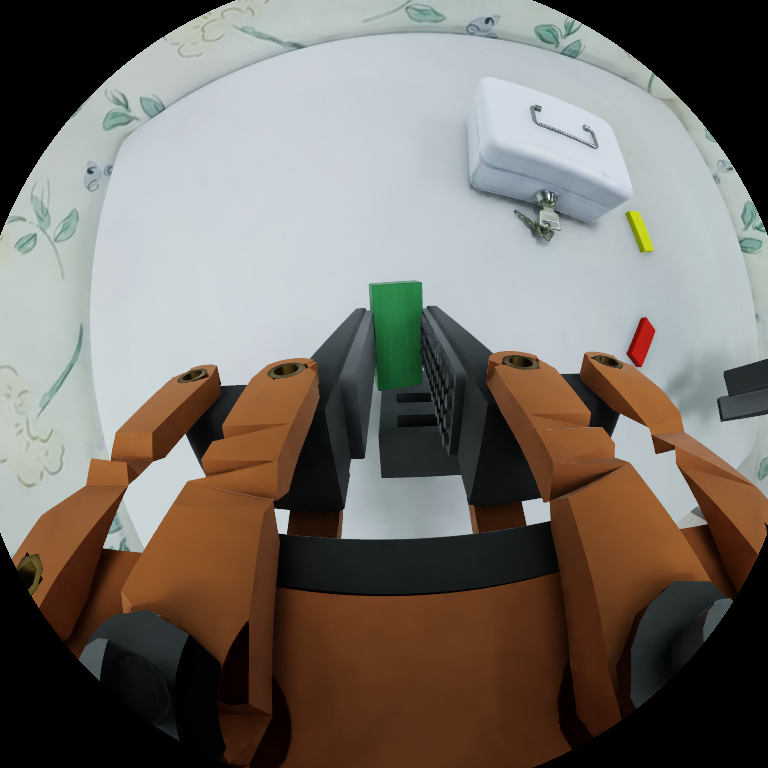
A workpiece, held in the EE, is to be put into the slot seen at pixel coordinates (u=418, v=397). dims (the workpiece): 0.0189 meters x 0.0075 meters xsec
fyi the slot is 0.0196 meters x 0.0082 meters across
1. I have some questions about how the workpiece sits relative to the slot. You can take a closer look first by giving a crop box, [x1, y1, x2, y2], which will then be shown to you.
[290, 220, 510, 440]
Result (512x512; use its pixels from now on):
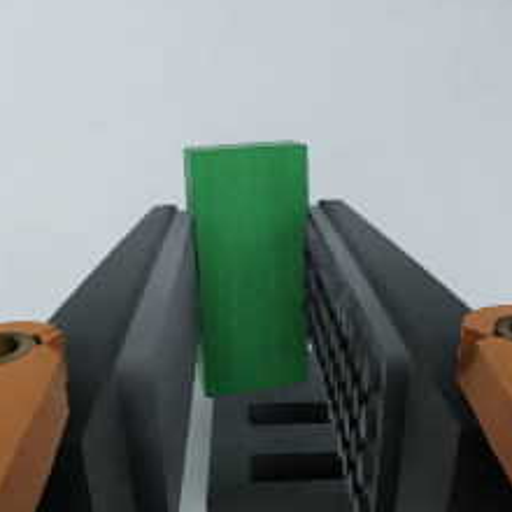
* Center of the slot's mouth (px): [299, 412]
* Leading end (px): [252, 382]
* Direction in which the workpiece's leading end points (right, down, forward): [0.05, 0.88, 0.46]
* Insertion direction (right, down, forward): [0.04, 0.88, 0.47]
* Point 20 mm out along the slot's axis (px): [300, 317]
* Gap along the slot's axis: 8.9 mm
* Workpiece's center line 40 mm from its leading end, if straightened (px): [246, 160]
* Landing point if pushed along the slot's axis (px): [253, 423]
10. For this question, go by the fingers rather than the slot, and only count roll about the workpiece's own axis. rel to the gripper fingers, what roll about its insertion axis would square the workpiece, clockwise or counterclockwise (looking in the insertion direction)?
clockwise
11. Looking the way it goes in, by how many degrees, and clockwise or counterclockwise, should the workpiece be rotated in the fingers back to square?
It should be rotated 14° clockwise back to square.
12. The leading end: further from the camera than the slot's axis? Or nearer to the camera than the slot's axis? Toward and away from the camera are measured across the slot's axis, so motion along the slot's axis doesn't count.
Nearer
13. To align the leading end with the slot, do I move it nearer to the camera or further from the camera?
Further
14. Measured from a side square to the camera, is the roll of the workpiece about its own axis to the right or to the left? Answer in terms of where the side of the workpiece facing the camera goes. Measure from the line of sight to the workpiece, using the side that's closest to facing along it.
Right
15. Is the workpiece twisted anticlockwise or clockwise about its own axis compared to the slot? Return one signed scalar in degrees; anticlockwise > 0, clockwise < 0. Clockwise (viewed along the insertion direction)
15
